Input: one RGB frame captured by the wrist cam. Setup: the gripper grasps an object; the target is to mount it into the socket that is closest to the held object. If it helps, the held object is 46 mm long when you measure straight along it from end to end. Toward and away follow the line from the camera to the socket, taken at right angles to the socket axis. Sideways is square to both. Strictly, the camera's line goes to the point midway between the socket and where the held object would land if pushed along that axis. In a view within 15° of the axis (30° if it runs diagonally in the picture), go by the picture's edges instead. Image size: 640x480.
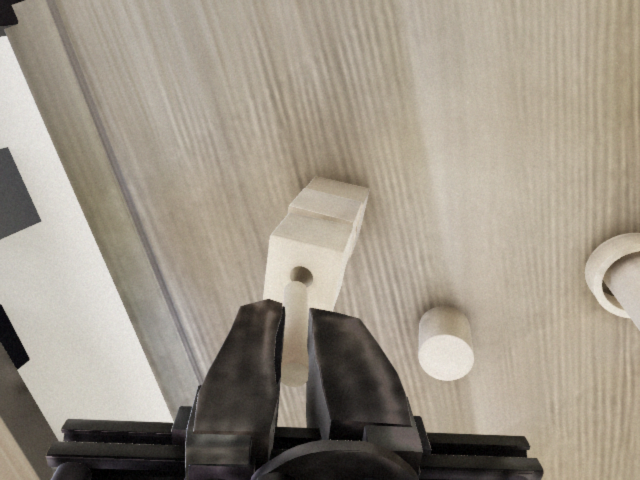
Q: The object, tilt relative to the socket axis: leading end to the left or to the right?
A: Left

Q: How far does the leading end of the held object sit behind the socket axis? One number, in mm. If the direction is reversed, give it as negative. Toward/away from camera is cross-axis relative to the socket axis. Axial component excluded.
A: -1

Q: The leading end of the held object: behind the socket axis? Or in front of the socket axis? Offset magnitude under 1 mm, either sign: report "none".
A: none
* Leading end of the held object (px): (295, 290)
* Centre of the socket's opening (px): (301, 277)
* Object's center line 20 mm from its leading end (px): (295, 321)
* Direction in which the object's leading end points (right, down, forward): [-0.04, -0.40, 0.92]
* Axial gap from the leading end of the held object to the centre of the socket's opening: 11 mm
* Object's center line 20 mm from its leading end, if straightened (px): (279, 320)
